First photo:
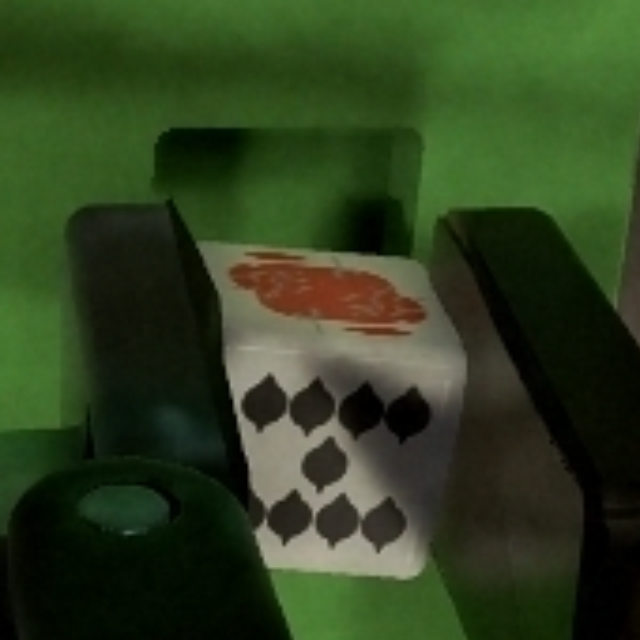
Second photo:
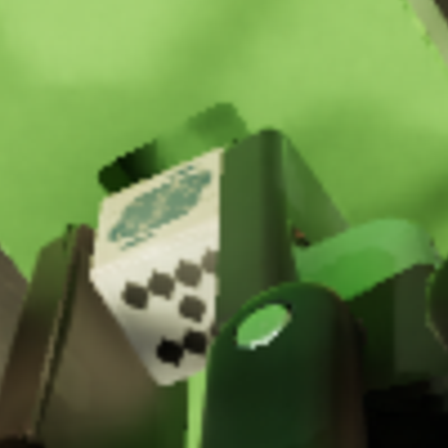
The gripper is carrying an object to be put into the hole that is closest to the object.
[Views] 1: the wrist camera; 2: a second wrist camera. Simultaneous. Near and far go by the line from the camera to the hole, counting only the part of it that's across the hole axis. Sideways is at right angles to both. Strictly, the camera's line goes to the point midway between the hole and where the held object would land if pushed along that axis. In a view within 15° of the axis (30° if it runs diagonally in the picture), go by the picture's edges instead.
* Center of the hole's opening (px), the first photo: [279, 252]
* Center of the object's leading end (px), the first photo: [283, 354]
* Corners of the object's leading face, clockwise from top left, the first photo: [181, 233], [425, 253], [380, 470], [146, 452]
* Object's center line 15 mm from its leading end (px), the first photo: [319, 457]
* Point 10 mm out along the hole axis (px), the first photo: [301, 312]
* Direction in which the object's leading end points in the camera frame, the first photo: [-0.02, -0.48, 0.88]
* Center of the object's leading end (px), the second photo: [196, 226]
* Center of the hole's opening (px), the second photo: [201, 196]
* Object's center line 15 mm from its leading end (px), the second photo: [193, 302]
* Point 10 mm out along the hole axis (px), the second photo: [198, 240]
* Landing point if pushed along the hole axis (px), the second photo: [199, 176]
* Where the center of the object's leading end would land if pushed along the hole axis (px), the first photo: [259, 283]

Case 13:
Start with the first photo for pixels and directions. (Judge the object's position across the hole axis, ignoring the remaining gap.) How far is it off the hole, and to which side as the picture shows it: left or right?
2.0 mm to the left

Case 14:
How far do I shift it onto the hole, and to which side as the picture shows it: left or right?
2.0 mm to the right

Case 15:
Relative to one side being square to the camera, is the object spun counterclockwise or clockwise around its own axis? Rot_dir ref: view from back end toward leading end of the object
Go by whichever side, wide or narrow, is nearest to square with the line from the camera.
Clockwise

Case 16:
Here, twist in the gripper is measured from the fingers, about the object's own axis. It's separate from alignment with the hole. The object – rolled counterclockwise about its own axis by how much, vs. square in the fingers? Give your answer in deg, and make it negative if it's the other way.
-5

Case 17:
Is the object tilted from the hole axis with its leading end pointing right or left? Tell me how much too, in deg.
0°

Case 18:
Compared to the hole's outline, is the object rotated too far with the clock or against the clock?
with

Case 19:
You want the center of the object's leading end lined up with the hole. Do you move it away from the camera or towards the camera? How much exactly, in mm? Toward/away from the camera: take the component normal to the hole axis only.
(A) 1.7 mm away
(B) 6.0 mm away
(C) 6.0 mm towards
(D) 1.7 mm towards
D

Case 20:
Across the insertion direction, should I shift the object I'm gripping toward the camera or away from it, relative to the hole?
I should shift it toward the camera.

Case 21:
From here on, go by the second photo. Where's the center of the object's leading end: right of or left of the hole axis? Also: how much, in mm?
Left, 0.3 mm
